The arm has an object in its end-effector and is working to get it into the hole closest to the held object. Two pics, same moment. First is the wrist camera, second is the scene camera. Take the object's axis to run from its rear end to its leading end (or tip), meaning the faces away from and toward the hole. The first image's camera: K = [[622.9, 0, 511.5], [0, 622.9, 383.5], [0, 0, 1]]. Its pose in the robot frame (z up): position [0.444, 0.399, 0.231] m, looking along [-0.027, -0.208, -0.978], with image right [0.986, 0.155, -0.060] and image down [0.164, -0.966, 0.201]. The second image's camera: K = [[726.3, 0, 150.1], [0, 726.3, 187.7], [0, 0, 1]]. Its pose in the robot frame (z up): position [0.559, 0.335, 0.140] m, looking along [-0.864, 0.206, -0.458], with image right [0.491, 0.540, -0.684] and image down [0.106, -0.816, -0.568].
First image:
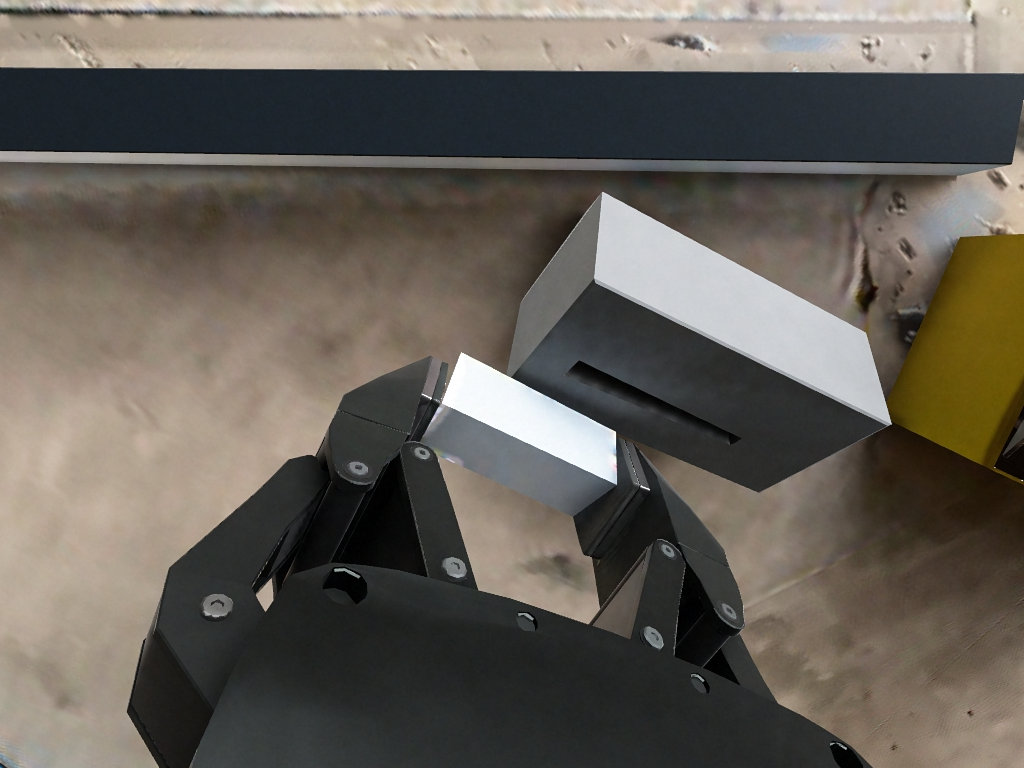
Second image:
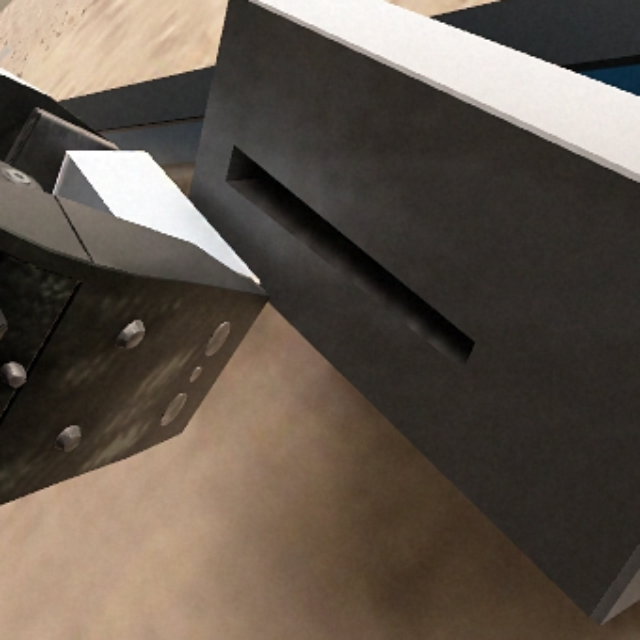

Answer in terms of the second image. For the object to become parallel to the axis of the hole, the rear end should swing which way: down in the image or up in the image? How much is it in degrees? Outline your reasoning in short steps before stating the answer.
Leading end at x=195, y=210
10 mm back along its center line: x=148, y=206
If it were straight, that would be at x=148, y=215
The difference has a component of 9.0 px up in the image
At about 5.61 px/mm, that's 9.0 / 5.61 = 1.6 mm
Its rear end leans asin(1.6 / 10) = 9° that way, so its leading end points down in the image
So: 9 degrees down

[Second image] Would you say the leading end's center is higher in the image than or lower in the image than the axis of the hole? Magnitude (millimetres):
7.6 mm higher

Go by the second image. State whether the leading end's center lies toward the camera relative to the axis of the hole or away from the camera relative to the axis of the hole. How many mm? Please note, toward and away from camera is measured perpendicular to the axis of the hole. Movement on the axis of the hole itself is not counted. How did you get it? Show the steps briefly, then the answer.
The second image: leading end at x=195, y=210, hole at x=328, y=237
The first image: leading end at x=540, y=393, hole at x=659, y=405
Let g be the gap along the axis, d the offset away from the second image's camera, and s the offset downward in the second image
s ≈ -7.6 mm
In the second image it looks 22.6 mm out along the axis: 0.74 g + 0.67 d + 0.03 s = 22.6
In the first image it looks -30.5 mm across the axis (right is positive): -1.0 d - 0.03 s = -30.5
Solving: g = 3.0 mm, d = 30.7 mm
So: 30.7 mm away
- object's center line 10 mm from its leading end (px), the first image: x=535, y=420
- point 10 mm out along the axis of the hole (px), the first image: x=659, y=436
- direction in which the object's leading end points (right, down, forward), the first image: [0.15, -0.66, 0.73]
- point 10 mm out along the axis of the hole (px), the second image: x=275, y=246
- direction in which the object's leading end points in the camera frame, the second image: [0.88, 0.07, 0.48]
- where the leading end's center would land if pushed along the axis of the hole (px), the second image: x=209, y=208
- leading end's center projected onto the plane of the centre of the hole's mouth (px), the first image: x=541, y=385

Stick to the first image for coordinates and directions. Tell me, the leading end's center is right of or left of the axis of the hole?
left

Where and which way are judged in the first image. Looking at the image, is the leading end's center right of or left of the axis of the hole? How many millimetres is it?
31.3 mm left
